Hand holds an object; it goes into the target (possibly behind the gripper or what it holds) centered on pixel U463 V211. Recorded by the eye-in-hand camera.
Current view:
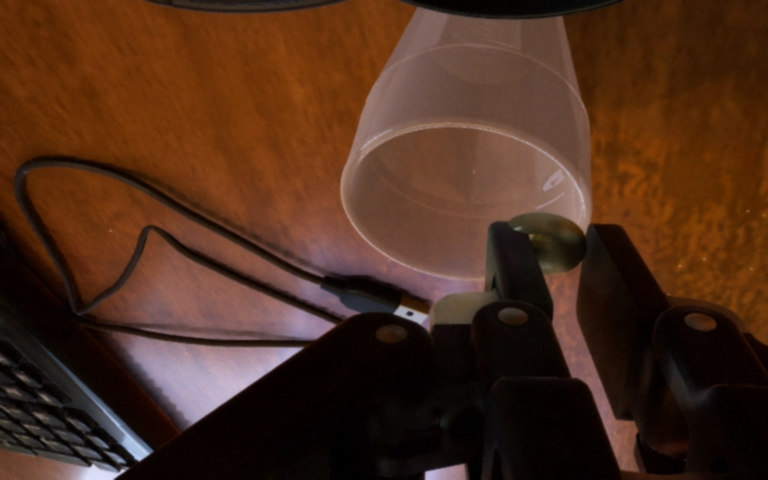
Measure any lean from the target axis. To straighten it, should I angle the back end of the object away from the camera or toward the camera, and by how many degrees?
Toward the camera, 7 degrees
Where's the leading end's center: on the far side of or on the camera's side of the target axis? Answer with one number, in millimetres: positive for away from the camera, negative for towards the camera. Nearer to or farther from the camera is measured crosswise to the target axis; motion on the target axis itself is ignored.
-0.2
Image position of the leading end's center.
(543, 229)
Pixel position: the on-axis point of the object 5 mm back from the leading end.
(541, 251)
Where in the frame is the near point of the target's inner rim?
(467, 129)
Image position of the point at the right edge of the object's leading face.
(585, 234)
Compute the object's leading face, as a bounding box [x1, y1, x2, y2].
[502, 206, 584, 249]
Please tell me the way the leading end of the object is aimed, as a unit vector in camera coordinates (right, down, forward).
[0.18, -0.86, 0.48]
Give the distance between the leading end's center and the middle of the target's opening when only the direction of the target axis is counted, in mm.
2.6
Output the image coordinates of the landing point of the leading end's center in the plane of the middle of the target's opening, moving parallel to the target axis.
(544, 218)
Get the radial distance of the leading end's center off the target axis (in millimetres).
16.3
